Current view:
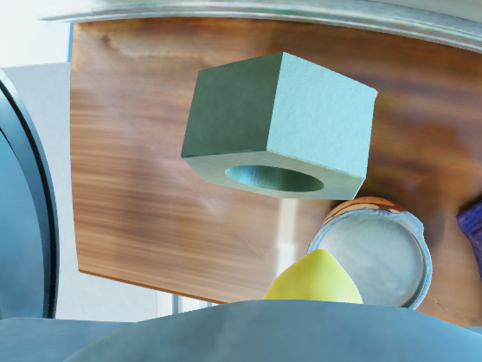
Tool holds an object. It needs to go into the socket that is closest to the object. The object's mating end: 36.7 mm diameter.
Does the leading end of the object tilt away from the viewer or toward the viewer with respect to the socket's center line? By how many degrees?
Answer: away, 4.2°
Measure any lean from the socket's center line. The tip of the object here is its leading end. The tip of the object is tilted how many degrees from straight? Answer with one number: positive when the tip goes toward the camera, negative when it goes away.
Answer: -4.2°
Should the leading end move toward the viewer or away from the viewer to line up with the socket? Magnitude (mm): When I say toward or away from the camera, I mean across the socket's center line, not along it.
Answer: away, 1 mm
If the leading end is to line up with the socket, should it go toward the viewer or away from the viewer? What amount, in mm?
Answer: away, 1 mm
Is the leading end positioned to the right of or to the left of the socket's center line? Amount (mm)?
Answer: right, 21 mm
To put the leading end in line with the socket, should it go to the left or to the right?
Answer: left
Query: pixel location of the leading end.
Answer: (321, 249)
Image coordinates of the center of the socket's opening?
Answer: (274, 179)
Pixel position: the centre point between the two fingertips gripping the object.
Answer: (310, 328)
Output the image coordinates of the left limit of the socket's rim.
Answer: (225, 173)
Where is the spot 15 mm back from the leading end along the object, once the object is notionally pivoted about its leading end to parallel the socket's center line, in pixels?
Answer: (315, 289)
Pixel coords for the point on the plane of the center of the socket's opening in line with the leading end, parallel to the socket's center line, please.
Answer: (329, 186)
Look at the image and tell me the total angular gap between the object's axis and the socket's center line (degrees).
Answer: 4.2°
